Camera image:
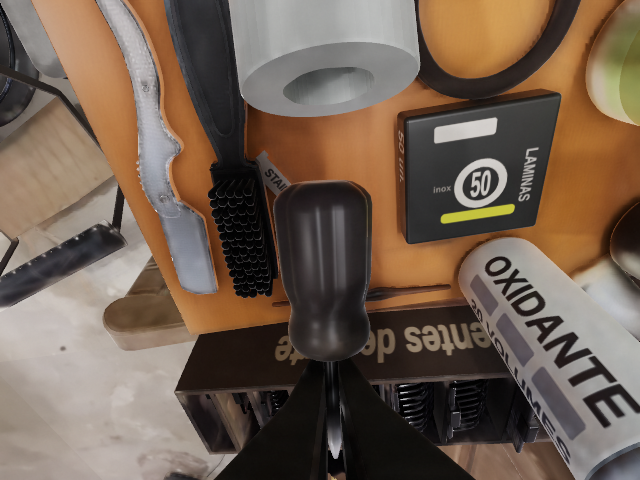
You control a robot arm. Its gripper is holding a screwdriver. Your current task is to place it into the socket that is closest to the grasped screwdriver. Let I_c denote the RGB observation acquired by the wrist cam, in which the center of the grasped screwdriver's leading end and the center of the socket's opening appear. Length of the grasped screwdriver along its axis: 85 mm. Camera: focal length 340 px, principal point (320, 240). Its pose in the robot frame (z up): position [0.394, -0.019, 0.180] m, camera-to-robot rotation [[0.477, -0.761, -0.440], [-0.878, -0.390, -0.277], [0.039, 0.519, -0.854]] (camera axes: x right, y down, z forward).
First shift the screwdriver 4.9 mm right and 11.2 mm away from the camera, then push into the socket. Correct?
Not yet. Swing the screwdriver's back end 4° right and 10° toward the camera, pivoting on its leading end. Then make that move, and push it straight in.

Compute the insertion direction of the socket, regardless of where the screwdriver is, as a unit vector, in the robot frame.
[0.72, 0.50, -0.48]

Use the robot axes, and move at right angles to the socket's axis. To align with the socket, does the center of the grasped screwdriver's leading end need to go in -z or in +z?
-z

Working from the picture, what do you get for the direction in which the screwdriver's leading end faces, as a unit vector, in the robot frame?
[0.81, 0.49, -0.32]

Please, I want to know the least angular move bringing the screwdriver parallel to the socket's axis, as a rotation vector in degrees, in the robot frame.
[-4, 9, 3]

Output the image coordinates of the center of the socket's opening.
(329, 88)

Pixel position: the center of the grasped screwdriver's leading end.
(321, 181)

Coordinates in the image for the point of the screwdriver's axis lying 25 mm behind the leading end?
(326, 274)

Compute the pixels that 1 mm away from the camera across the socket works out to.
1.4

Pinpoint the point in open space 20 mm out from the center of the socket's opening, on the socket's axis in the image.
(337, 159)

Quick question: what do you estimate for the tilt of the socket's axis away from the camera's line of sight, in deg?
69

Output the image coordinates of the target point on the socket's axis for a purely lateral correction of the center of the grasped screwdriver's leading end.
(339, 183)

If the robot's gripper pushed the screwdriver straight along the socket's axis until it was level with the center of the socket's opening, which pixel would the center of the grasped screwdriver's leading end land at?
(309, 73)

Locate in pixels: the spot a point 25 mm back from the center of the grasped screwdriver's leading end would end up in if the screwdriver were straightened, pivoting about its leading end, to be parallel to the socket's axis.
(332, 277)
